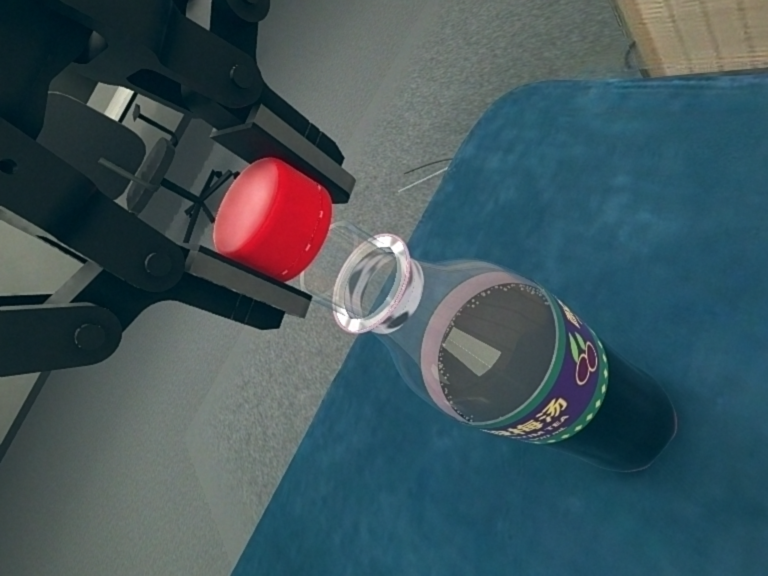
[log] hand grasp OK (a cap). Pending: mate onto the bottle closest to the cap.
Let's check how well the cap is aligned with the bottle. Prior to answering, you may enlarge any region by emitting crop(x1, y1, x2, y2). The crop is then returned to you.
crop(190, 170, 360, 340)
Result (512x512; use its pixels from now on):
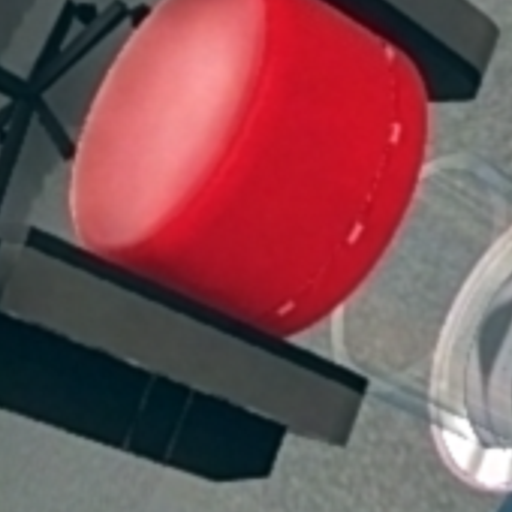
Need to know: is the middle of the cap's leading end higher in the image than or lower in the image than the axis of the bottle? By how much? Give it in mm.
higher, 2.1 mm
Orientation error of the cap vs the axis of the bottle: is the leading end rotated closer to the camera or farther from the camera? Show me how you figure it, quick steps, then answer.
If it were straight, the cap would be seen about 64° from end-on
It's seen about 59° from end-on
Its rear end leans 64 - 59 = 5° closer to the camera, so its leading end points farther from the camera
Answer: farther
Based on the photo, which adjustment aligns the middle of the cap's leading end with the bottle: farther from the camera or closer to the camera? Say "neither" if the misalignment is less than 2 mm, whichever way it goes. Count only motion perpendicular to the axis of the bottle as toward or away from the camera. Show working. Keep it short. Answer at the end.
Leading end at [313, 189], bottle at [414, 270]
Gap along the axis ≈ 9.8 mm
Pushed straight on, it lands at [392, 233]
Its miss has a component of 36.3 px farther from the camera
Scale that way ≈ 5.33 px/mm
Offset = 36.3 / 5.33 = 6.8 mm
Answer: closer
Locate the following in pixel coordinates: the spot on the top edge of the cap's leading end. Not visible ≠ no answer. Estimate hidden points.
[391, 46]
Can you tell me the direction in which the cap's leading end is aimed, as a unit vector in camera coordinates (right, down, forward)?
[0.63, 0.34, 0.69]
